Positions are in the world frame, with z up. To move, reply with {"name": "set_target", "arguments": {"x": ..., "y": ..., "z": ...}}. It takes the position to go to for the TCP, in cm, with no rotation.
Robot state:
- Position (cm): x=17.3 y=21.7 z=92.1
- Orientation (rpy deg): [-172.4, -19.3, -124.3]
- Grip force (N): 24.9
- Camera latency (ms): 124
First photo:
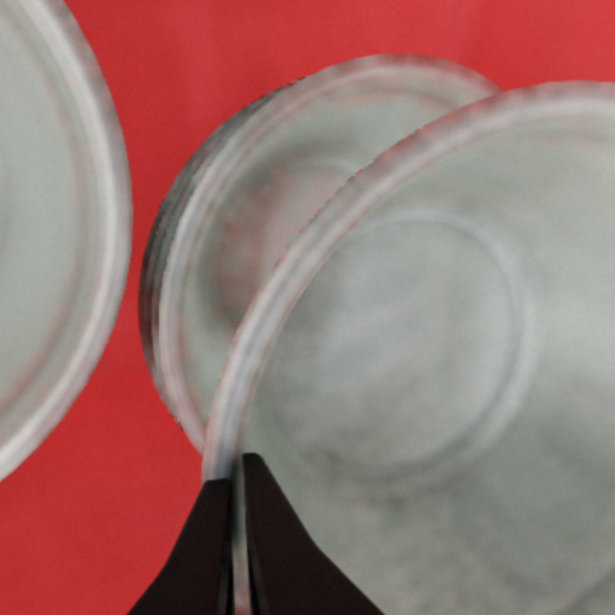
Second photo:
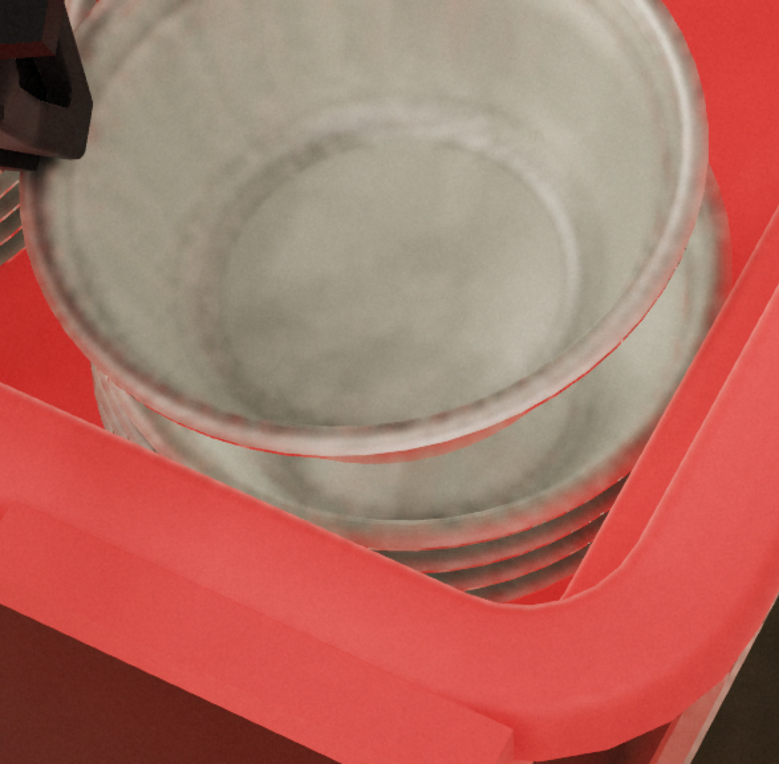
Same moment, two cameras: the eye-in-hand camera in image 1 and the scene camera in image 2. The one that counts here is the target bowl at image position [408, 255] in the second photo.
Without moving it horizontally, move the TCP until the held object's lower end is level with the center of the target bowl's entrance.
{"name": "set_target", "arguments": {"x": 17.3, "y": 21.7, "z": 91.5}}
